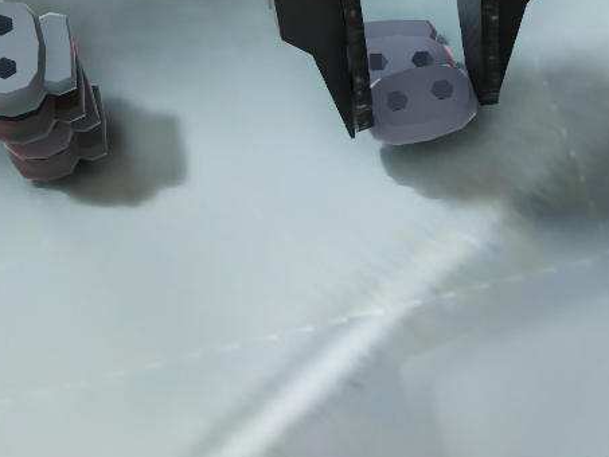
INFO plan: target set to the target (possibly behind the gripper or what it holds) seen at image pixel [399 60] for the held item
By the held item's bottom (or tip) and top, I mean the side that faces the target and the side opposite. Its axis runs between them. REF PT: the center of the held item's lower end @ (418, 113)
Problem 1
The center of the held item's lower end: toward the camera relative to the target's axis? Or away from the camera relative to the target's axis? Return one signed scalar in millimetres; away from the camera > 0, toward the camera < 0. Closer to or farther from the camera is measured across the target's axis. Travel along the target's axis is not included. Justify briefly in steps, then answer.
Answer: Bottom at (418, 113), target at (399, 60)
Gap along the axis ≈ 2.8 mm
Pushed straight on, it lands at (418, 121)
Its miss has a component of 59.8 px toward the camera
Scale that way ≈ 4.35 px/mm
Offset = 59.8 / 4.35 = 13.7 mm
Final answer: -13.7
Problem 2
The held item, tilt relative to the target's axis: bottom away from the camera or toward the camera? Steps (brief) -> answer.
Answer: If it were straight, the held item would be seen about 32° from end-on
It's seen about 29° from end-on
Its top leans 32 - 29 = 3° toward the camera, so its bottom points away from the camera
Final answer: Away
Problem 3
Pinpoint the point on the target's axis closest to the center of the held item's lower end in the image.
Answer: (399, 52)
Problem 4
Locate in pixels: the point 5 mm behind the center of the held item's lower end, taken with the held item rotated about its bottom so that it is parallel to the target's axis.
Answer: (419, 99)
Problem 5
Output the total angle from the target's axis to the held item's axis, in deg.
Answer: 3°
